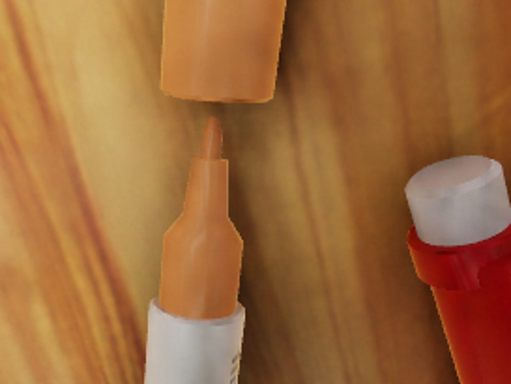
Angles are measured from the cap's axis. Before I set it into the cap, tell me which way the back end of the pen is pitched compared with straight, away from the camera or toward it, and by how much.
Toward the camera by 6°
